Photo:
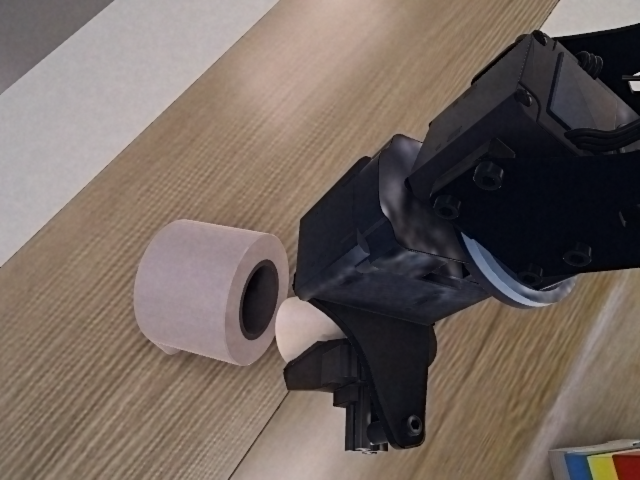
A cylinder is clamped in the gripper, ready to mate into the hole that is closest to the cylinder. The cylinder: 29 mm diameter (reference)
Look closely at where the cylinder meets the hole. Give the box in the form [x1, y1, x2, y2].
[130, 190, 360, 420]
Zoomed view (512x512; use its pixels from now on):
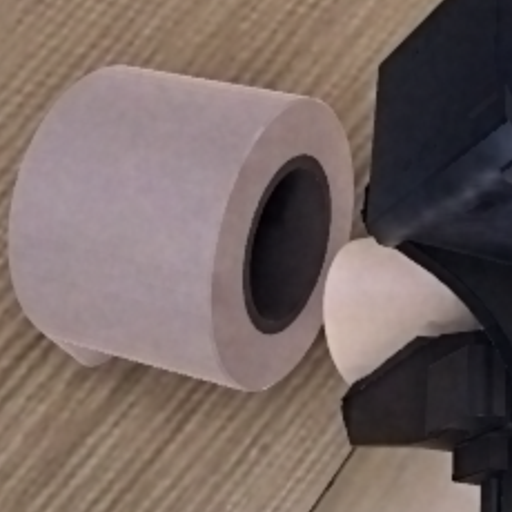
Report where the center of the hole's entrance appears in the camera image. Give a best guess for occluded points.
[289, 244]
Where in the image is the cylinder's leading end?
[365, 316]
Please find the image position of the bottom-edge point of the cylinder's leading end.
[366, 396]
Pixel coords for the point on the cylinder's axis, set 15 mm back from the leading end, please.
[435, 309]
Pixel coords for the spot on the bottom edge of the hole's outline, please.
[271, 321]
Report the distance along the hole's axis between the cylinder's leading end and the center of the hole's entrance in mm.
18 mm
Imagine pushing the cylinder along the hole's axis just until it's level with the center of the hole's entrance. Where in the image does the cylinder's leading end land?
[282, 296]
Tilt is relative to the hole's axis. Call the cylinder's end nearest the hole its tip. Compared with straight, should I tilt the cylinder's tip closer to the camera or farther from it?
Closer to the camera.
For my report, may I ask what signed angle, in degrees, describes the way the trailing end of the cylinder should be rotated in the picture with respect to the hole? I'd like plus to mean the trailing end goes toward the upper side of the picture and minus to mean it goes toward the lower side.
-16°
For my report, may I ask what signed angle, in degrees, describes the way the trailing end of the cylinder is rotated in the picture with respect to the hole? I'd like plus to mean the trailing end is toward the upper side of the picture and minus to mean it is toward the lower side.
+16°
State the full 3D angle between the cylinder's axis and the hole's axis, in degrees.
20
